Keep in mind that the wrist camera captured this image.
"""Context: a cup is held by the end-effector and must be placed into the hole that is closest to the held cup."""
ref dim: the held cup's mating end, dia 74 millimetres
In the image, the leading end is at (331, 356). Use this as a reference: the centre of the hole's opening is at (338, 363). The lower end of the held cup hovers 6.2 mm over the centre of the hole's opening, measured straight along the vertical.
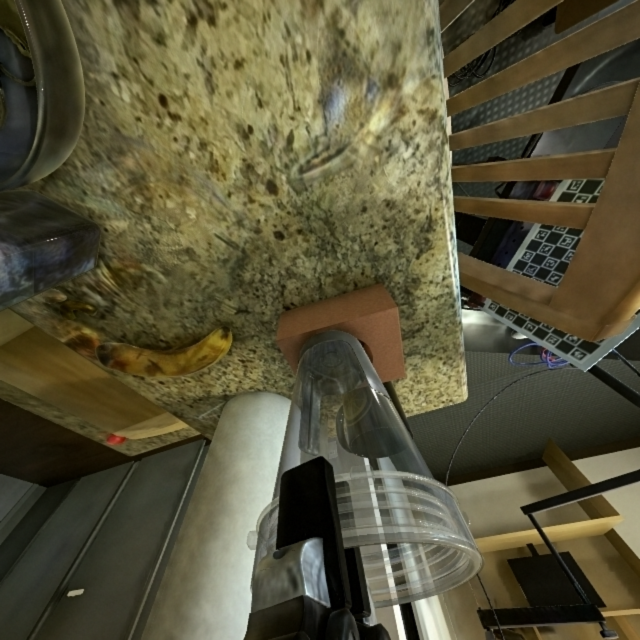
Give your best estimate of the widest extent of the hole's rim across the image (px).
69
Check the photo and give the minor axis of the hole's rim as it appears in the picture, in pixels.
48
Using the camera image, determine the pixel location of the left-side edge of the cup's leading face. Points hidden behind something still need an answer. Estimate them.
(300, 360)
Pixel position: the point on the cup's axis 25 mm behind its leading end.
(333, 372)
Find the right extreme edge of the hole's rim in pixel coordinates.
(373, 358)
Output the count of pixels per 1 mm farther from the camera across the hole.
0.6
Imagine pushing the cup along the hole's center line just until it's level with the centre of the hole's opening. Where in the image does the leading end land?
(330, 352)
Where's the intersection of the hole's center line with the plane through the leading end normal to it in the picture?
(339, 367)
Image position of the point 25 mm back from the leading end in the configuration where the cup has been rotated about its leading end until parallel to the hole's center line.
(333, 374)
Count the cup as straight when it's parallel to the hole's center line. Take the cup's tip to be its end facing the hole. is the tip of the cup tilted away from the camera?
yes
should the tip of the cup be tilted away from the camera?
no
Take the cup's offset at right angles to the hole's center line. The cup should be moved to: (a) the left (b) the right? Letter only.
b
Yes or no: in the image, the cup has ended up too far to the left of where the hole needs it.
Yes
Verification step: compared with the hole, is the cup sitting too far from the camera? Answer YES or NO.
NO
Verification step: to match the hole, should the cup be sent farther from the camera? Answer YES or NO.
YES
